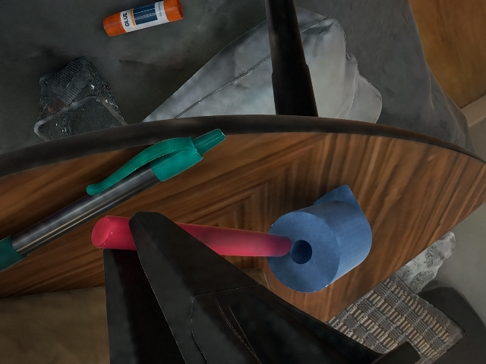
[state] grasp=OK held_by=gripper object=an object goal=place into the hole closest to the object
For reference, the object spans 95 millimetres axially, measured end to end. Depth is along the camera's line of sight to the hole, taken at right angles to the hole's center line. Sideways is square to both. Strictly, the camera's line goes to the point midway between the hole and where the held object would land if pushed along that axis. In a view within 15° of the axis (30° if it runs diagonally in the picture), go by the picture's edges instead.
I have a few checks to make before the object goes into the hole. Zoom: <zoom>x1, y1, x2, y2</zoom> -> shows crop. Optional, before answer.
<zoom>220, 200, 340, 320</zoom>
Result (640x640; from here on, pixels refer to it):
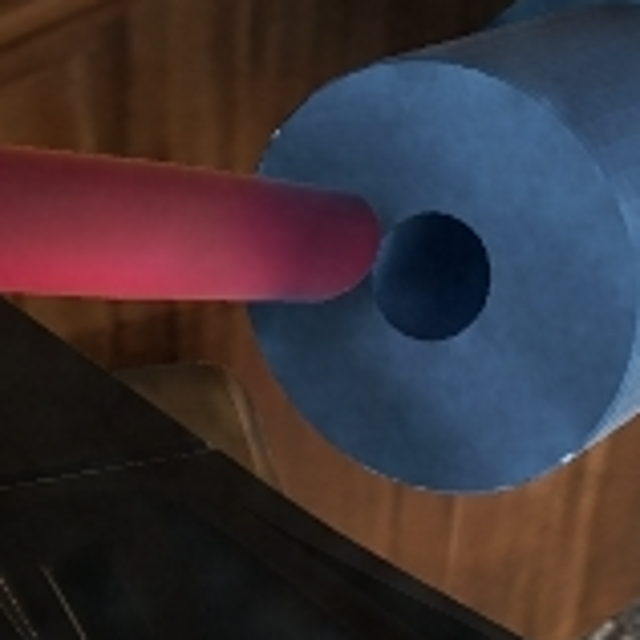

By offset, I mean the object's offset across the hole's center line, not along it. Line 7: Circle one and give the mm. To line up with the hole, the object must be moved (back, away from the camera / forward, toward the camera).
Forward, toward the camera, 4.8 mm

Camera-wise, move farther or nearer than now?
Nearer

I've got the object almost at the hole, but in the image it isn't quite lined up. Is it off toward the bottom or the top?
top

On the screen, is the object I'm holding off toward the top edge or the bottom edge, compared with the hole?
top

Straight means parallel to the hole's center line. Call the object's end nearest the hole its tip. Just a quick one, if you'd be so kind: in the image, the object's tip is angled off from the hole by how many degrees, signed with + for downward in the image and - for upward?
+13.8°
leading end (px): (346, 242)
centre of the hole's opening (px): (430, 276)
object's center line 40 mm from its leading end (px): (35, 215)
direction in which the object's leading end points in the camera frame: [0.60, 0.15, 0.79]
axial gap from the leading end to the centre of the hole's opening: 1.7 mm
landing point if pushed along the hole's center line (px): (355, 238)
